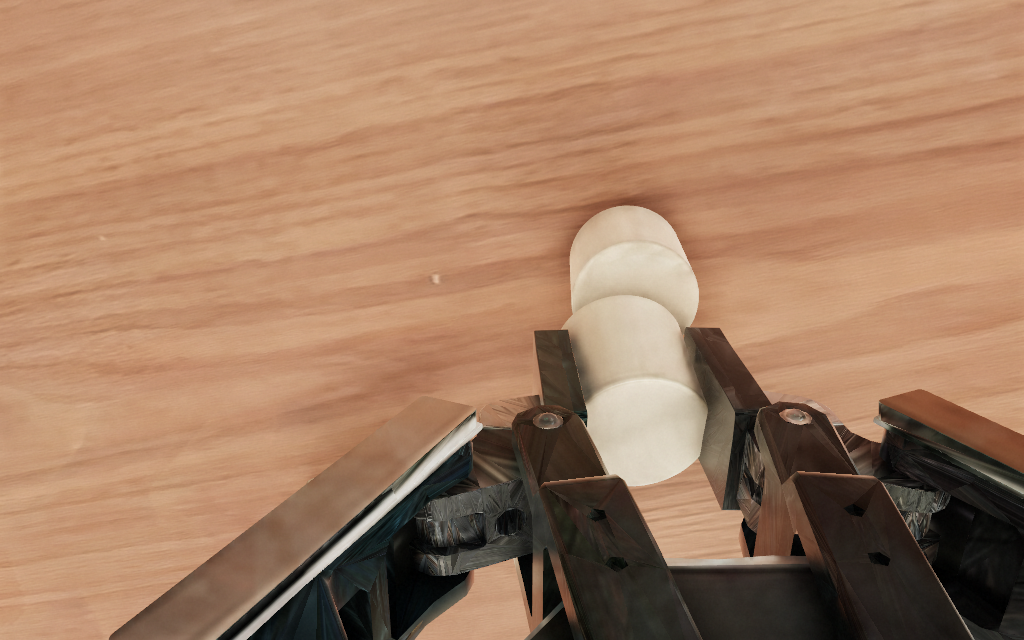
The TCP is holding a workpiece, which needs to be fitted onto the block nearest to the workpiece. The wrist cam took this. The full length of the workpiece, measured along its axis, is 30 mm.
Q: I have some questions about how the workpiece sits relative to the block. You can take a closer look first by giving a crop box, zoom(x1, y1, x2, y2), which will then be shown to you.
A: zoom(440, 180, 760, 500)
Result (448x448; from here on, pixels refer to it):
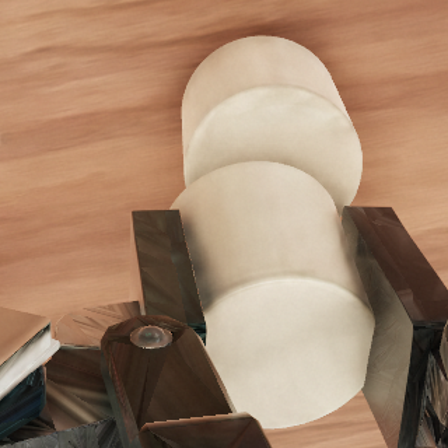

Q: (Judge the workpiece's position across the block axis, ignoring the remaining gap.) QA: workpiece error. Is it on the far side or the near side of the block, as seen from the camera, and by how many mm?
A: Far side, 8.7 mm

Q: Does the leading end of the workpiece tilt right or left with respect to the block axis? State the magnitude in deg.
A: Left, 1°

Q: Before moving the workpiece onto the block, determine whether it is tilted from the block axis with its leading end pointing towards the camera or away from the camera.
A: Towards

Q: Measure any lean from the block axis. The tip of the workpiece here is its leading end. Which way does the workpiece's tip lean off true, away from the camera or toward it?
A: Toward
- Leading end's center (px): (249, 233)
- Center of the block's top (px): (273, 170)
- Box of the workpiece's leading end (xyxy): [160, 159, 337, 301]
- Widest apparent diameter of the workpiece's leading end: 178 px
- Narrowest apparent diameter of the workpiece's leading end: 140 px
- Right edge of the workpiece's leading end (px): (336, 213)
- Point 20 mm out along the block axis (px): (287, 223)
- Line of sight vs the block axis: 23°
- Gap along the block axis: 2.9 mm
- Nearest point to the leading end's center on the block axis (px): (275, 177)
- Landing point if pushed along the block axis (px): (247, 226)
